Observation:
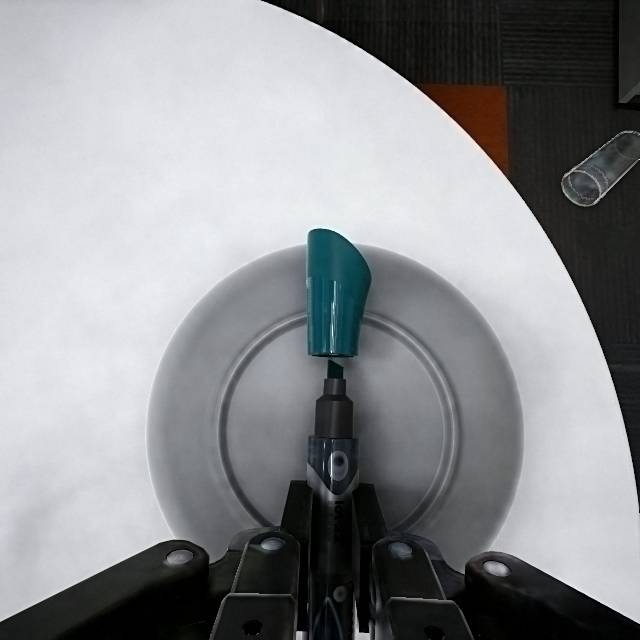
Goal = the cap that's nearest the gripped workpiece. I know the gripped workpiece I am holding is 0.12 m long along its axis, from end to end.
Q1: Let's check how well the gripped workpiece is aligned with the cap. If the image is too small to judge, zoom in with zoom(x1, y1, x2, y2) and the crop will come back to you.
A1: zoom(280, 330, 410, 460)
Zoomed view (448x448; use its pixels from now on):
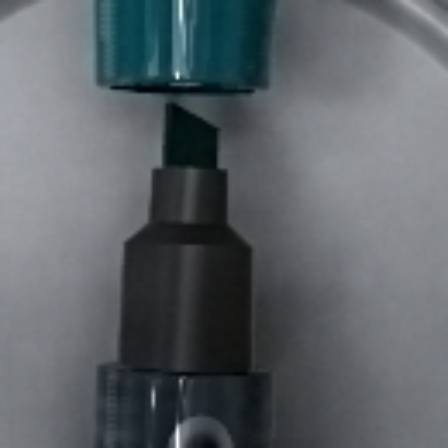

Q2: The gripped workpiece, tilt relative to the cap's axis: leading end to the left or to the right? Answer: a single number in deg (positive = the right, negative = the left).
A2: 0

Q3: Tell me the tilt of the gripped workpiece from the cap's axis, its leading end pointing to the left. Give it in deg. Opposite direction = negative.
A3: 0

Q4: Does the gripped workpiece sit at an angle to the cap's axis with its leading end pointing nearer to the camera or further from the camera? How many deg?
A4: further, 3 degrees

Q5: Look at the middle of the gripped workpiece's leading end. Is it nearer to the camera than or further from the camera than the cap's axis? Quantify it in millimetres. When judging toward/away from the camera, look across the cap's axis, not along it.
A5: Can't tell exactly from this view: probably between 13.0 mm nearer and 8.0 mm further. A closer look or another angle would help.
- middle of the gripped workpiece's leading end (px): (183, 103)
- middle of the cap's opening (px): (182, 89)
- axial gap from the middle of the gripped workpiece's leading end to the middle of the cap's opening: 1.2 mm
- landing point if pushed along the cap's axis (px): (183, 91)
